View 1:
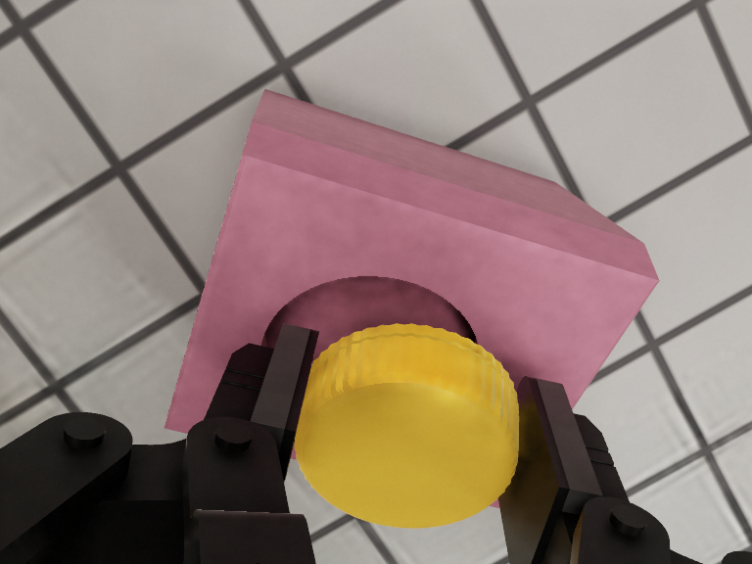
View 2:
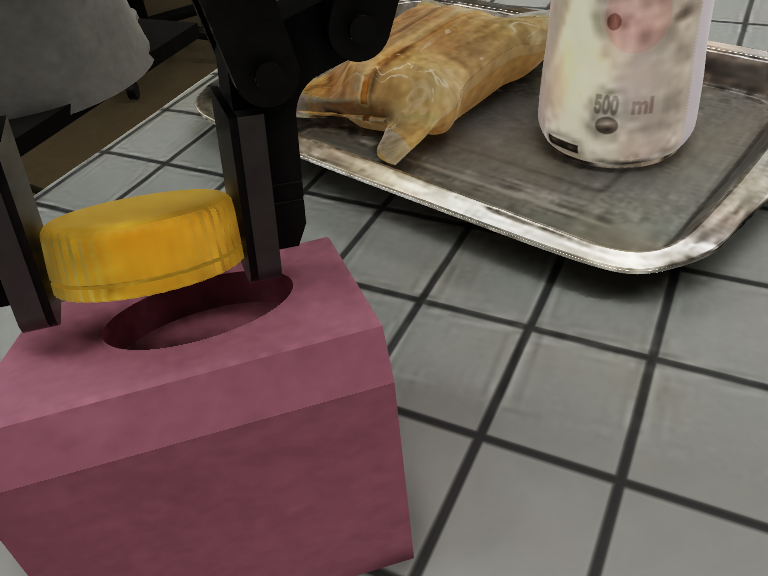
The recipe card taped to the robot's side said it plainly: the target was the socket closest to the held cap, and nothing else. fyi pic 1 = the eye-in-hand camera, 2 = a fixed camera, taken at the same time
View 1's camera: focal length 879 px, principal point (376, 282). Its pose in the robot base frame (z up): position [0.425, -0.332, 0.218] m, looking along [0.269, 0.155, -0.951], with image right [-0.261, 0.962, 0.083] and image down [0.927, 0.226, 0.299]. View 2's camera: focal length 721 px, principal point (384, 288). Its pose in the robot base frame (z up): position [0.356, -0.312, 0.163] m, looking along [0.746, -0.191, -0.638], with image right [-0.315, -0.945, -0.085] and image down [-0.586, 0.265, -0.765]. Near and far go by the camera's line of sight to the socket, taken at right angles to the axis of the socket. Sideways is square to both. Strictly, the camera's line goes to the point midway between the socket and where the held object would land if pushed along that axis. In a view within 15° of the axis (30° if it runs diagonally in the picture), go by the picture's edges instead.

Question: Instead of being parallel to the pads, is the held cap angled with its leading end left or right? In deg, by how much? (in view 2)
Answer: 0°
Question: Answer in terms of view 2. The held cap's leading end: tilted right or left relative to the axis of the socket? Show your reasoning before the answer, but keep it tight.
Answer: Leading end at (152, 271)
10 mm back along its center line: (141, 225)
If it were straight, that would be at (138, 226)
The difference has a component of 3.4 px right
At about 5.01 px/mm, that's 3.4 / 5.01 = 0.7 mm
Its tail end leans asin(0.7 / 10) = 4° that way, so its leading end points left
=> Left
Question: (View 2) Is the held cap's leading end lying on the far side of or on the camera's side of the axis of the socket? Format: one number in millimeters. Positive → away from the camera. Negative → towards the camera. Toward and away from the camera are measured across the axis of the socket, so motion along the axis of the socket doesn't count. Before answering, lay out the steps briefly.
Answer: View 2: leading end at (152, 271), socket at (199, 305)
View 1: leading end at (408, 405), socket at (369, 364)
Let g be the gap along the axis, d the offset away from view 2's camera, and s the offset to the right in view 2
s ≈ -7.2 mm
In view 2 it looks 9.9 mm out along the axis: 0.95 g + 0.31 d + 0.01 s = 9.9
In view 1 it looks 7.3 mm out along the axis: 0.67 g + 0.73 d - 0.13 s = 7.3
Solving: g = 10.9 mm, d = -1.3 mm
=> -1.3
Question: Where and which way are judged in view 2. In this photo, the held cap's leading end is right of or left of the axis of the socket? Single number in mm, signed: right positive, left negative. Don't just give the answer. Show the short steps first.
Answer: Leading end at (152, 271), socket at (199, 305)
Gap along the axis ≈ 10.9 mm
Pushed straight in, it lands at (167, 317)
Its miss has a component of 34.1 px left
Scale that way ≈ 4.71 px/mm
Offset = 34.1 / 4.71 = 7.2 mm
=> -7.2
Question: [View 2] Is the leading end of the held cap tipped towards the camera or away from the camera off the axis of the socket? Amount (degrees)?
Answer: Towards, 1°
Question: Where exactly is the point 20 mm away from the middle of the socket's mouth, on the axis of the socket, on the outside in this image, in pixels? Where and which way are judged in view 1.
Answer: (367, 441)
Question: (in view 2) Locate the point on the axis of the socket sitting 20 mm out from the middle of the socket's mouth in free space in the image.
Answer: (173, 220)
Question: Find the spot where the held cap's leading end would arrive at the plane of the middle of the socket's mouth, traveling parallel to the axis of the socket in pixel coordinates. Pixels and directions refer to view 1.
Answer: (407, 365)
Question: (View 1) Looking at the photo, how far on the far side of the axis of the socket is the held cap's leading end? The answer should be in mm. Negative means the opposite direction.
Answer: 0.3
